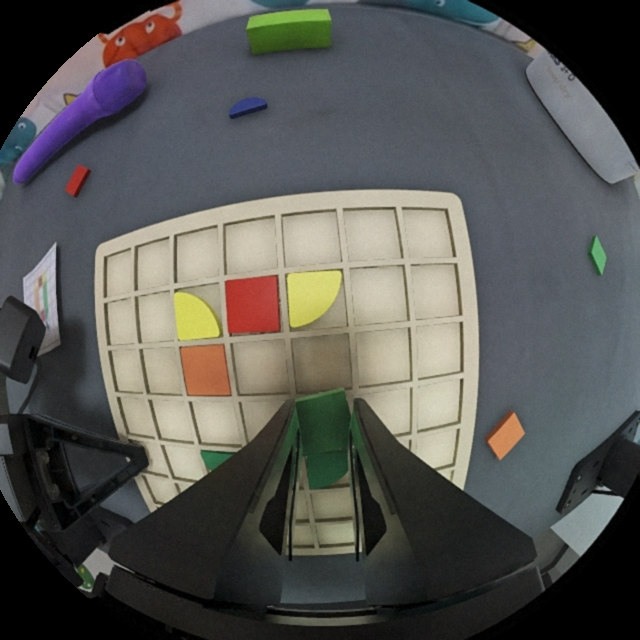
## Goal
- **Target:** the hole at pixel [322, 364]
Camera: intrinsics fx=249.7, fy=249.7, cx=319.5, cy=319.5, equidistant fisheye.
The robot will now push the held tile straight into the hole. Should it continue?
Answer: Not yet. Roll the held tile 9.5 degrees clockwise, as seen from its back end. Shift the held tile 21.1 mm nearer to the camera. Then push it straight in.
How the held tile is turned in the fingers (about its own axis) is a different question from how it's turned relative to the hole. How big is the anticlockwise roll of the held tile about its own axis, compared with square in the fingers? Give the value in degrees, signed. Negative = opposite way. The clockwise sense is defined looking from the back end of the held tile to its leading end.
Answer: 14.0
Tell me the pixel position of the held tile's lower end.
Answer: [321, 421]
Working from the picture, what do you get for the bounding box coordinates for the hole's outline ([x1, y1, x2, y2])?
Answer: [290, 333, 352, 393]
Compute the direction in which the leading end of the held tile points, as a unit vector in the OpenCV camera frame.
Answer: [0.02, -0.02, 1.00]
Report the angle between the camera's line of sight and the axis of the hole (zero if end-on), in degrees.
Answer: 12.2
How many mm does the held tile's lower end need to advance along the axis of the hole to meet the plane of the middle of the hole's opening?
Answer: Unclear when looking along the axis: probably 13 to 26 mm. A side view would help.
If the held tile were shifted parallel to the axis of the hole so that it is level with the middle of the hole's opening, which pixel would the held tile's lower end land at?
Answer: [321, 407]
